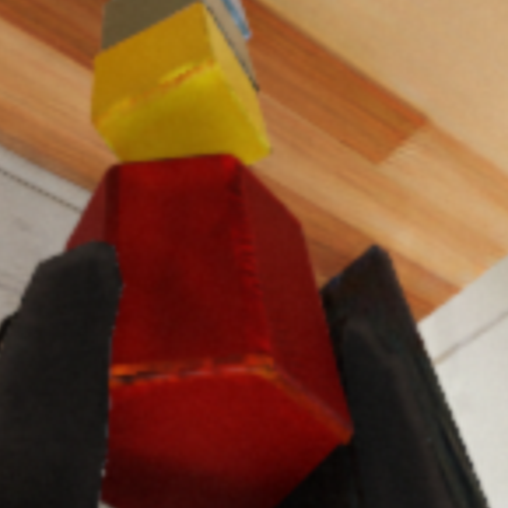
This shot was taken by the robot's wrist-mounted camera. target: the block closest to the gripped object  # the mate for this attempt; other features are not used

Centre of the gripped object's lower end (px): x=183, y=235
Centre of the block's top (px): x=183, y=140
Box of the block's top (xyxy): [87, 59, 274, 212]
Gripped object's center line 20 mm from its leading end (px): x=189, y=328
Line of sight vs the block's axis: 35.7°
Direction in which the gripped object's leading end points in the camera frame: [-0.03, -0.56, 0.83]
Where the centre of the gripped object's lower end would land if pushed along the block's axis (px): x=174, y=149
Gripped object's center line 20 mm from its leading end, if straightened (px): x=191, y=323
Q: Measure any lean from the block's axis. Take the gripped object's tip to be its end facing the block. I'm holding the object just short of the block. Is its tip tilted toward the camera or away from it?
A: Toward the camera.
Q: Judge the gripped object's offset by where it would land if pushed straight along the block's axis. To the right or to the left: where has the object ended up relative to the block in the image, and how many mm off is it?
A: To the left, 2.0 mm
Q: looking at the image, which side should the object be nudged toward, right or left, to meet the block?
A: right
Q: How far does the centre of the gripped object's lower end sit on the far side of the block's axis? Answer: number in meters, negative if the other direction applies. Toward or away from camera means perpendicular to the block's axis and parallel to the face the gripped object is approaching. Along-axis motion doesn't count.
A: 0.0020
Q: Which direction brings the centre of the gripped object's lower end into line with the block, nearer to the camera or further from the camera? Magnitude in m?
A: Nearer, 0.0020 m
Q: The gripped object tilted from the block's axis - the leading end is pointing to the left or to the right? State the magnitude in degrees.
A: Right, 1.5°
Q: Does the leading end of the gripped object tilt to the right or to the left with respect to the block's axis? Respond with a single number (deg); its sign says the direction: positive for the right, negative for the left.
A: 1.5
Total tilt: 3.4°
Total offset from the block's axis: 0.0028 m
